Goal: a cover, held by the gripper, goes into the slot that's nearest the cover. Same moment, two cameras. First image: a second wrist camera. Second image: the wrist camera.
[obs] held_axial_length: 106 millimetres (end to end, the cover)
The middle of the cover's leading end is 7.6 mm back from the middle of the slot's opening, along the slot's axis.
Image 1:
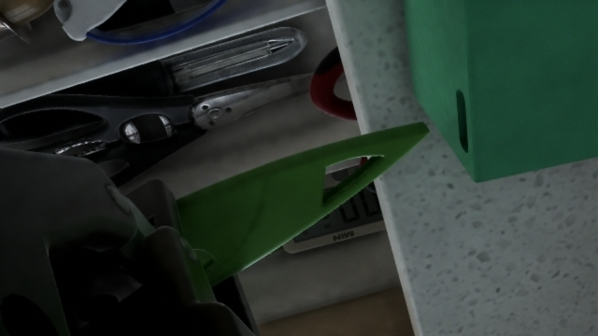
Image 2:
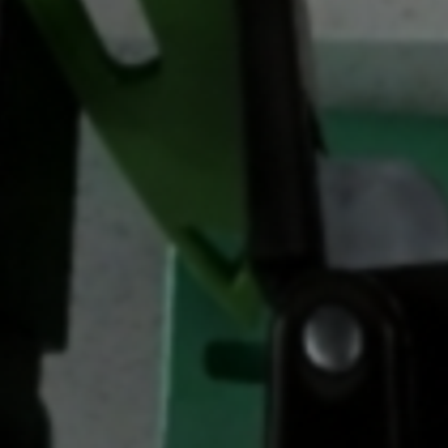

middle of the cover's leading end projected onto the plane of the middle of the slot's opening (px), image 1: (458, 119)
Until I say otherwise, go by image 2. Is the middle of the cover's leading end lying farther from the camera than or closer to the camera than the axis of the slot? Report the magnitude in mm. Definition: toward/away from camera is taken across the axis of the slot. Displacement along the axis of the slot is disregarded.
2.4 mm farther
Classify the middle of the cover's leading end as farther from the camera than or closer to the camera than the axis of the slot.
farther
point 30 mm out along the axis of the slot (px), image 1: (333, 149)
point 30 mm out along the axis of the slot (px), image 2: (270, 244)
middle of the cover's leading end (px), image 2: (251, 317)
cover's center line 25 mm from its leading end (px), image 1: (330, 173)
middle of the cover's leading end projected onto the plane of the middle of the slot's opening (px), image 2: (247, 345)
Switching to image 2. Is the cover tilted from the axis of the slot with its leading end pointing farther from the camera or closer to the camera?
farther
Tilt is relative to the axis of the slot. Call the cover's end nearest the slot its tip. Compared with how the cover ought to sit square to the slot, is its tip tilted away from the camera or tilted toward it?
Away from the camera
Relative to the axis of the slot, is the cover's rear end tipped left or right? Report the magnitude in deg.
13° left
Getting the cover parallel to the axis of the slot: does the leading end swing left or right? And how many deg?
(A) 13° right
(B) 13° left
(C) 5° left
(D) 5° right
B
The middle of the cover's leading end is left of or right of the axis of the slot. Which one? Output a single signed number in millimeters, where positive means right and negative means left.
-1.2
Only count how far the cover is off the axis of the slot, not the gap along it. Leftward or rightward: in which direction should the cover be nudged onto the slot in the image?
Rightward
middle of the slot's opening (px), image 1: (462, 121)
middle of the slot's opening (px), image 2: (252, 362)
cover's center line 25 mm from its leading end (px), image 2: (224, 227)
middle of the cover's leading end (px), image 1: (426, 126)
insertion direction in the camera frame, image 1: [0.98, -0.21, -0.03]
